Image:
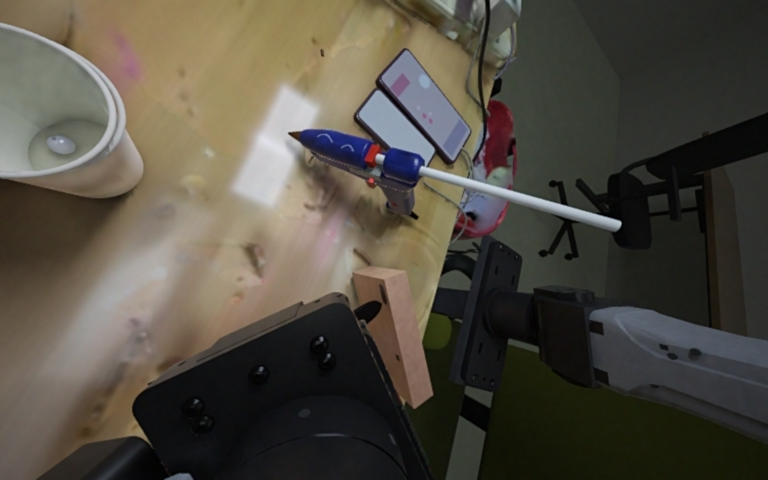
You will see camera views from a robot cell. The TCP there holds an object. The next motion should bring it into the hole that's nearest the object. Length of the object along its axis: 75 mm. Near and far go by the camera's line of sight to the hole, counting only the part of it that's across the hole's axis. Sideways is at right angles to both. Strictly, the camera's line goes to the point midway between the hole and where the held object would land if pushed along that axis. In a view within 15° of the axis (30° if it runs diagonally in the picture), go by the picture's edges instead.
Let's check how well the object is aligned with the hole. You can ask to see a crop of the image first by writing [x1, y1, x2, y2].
[330, 250, 430, 350]
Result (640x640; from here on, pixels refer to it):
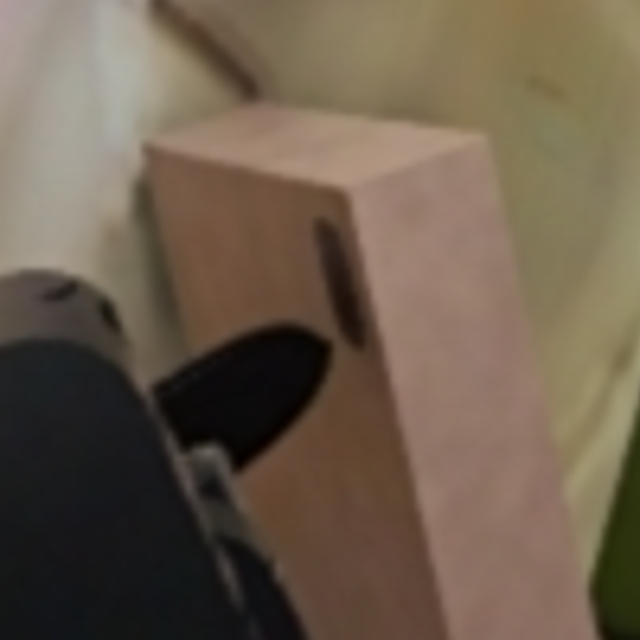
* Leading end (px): (322, 342)
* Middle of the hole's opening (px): (339, 284)
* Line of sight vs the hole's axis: 64°
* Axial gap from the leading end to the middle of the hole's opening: 7 mm
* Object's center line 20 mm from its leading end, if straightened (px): (186, 401)
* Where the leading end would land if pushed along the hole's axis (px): (364, 323)
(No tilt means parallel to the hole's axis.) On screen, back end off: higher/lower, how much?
Lower, 9°
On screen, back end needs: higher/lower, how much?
Higher, 9°
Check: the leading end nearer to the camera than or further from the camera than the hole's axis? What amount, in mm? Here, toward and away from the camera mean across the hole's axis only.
Nearer, 3 mm
